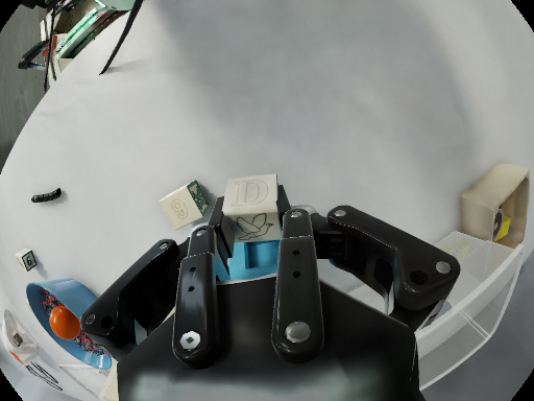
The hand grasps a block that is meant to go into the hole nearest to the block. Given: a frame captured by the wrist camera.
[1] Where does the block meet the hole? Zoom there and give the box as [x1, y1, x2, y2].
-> [210, 160, 340, 290]
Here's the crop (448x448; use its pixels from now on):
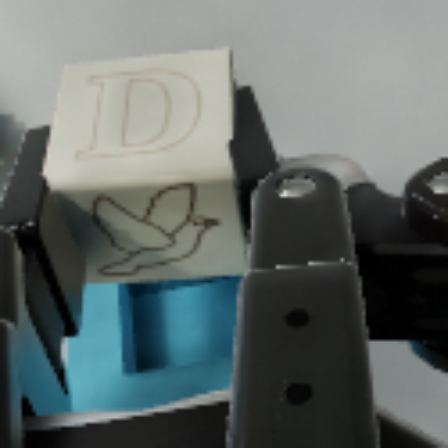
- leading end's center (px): (170, 219)
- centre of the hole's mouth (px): (192, 301)
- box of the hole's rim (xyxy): [116, 233, 280, 375]
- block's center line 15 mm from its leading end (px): (156, 168)
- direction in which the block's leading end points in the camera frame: [0.14, 0.68, 0.72]
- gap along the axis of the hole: 22.4 mm
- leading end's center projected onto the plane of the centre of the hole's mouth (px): (190, 289)
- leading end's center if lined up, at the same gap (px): (172, 231)
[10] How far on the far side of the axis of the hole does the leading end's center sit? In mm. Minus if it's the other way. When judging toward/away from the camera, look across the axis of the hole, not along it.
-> 3.3
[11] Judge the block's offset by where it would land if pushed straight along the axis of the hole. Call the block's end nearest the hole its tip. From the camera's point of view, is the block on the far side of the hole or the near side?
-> The far side
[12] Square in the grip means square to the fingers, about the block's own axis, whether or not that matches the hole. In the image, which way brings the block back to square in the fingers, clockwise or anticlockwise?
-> anticlockwise
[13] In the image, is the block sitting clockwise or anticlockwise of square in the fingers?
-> clockwise
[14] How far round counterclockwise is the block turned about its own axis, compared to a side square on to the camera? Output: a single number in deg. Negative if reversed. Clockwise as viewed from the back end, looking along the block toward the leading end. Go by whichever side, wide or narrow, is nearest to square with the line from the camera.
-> -14
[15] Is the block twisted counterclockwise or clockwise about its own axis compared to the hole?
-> clockwise
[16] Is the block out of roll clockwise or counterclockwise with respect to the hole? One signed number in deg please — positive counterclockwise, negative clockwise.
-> -8
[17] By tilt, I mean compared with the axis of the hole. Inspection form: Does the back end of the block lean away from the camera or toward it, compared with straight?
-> The back end leans 6° toward the camera.
